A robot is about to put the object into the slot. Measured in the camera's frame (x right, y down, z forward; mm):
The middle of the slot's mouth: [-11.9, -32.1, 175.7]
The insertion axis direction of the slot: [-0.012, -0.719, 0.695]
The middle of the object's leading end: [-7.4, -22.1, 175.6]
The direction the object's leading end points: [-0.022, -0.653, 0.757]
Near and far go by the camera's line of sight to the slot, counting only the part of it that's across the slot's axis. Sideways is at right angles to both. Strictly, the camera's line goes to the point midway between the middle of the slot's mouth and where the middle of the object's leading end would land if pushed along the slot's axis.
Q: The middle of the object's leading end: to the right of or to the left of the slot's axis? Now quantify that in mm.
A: 4.9 mm right
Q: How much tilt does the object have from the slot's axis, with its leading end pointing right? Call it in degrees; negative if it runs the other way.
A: 0
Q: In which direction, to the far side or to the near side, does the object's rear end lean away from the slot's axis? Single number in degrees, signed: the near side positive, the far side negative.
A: 5
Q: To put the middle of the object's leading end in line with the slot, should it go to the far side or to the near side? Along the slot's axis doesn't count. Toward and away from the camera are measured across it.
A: near side
